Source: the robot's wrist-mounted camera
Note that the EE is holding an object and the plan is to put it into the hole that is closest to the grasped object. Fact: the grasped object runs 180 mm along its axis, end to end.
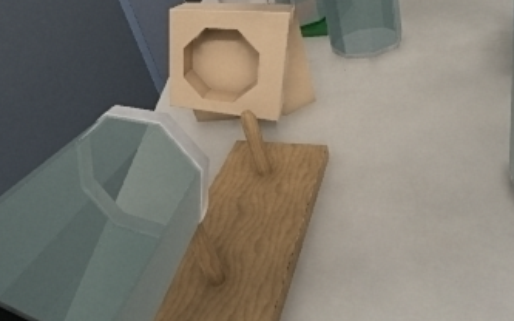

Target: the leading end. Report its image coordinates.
[143, 169]
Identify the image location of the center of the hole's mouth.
[219, 65]
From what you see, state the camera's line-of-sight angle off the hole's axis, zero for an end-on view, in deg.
21 deg
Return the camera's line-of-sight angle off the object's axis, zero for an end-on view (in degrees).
41 deg
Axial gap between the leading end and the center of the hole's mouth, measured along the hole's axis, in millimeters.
Can't tell exactly at this size: roughly 196 to 237 mm. A closer look would settle it.
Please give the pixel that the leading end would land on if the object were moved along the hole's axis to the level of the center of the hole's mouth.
[224, 70]
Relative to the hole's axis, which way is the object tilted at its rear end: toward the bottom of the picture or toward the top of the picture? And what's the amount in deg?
down, 1 deg
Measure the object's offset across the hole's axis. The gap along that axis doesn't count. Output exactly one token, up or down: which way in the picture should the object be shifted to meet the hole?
up
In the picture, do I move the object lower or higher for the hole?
Move it higher in the picture.
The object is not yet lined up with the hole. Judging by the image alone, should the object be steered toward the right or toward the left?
Toward the left
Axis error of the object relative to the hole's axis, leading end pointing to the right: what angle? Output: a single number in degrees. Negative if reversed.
0
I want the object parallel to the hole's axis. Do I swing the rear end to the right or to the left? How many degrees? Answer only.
0 deg
